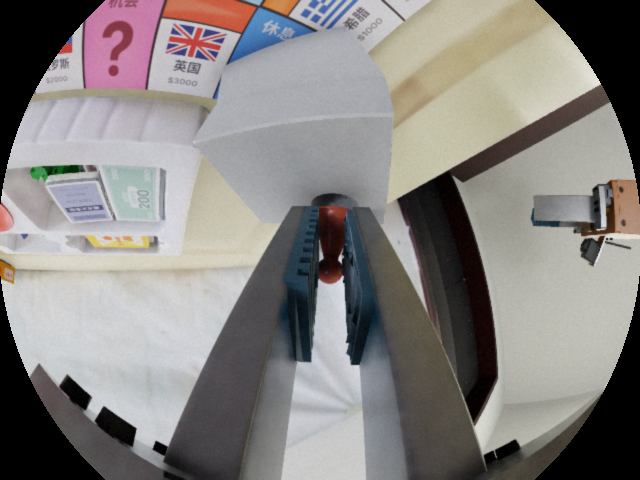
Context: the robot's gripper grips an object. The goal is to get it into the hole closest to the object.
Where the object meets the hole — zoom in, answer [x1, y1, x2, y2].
[250, 160, 410, 320]
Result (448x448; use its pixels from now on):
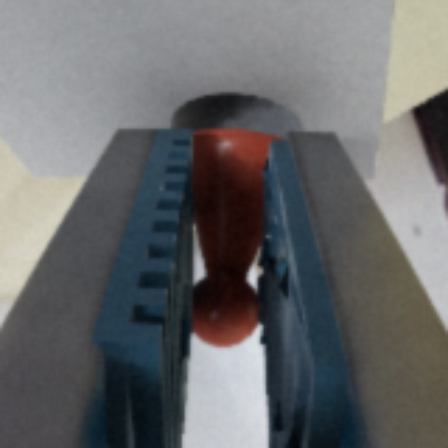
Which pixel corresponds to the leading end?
(237, 147)
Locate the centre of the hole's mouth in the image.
(237, 131)
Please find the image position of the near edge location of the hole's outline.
(240, 93)
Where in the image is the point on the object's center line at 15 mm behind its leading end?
(227, 259)
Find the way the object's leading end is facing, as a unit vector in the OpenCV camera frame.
[0.10, -0.98, 0.15]
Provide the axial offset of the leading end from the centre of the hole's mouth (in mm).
3.7 mm
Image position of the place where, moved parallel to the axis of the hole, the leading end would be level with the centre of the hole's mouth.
(239, 124)
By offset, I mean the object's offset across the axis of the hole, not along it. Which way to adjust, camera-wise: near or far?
Far.
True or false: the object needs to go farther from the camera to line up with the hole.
True
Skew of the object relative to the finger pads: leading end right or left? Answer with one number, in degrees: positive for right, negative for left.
+4
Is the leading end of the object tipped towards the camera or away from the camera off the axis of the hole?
Towards
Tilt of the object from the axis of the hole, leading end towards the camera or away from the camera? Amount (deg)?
Towards, 13°
